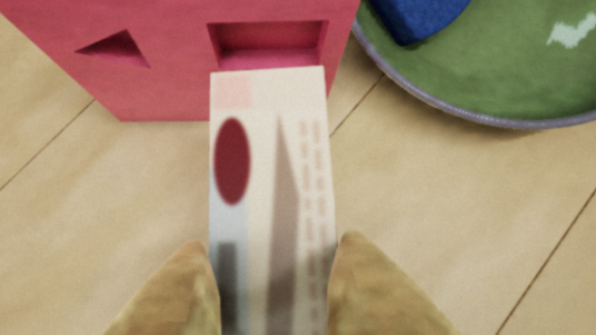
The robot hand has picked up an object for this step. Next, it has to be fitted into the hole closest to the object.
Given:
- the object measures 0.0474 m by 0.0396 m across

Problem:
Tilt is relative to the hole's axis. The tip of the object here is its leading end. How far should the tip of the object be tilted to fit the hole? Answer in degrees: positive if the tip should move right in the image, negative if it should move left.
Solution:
+2°

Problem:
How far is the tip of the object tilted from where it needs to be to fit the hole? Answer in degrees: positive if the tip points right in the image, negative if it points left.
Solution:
-2°

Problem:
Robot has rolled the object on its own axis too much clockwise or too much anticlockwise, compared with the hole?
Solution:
anticlockwise

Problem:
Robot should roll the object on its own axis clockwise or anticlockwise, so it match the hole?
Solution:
clockwise

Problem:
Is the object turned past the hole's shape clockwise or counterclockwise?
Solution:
counterclockwise

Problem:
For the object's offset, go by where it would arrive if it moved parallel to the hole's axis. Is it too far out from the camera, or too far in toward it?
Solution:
Too far out from the camera, 1.9 mm.
